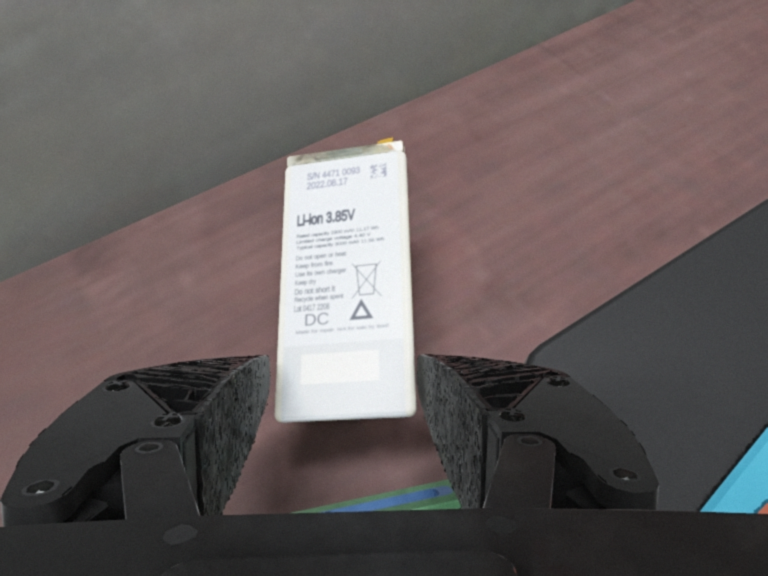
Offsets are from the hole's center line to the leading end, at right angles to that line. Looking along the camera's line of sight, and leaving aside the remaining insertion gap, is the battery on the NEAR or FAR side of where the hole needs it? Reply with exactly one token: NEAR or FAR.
NEAR
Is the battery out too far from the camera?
No
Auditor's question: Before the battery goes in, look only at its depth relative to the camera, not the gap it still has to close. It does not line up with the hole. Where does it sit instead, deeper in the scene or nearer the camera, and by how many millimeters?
Nearer the camera, 5.2 mm
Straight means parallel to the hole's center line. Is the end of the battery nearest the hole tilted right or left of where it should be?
left
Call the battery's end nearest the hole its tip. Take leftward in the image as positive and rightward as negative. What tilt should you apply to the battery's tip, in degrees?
-10°
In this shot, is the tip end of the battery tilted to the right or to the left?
It's tilted to the left.
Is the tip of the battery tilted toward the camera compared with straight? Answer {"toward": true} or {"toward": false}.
{"toward": true}
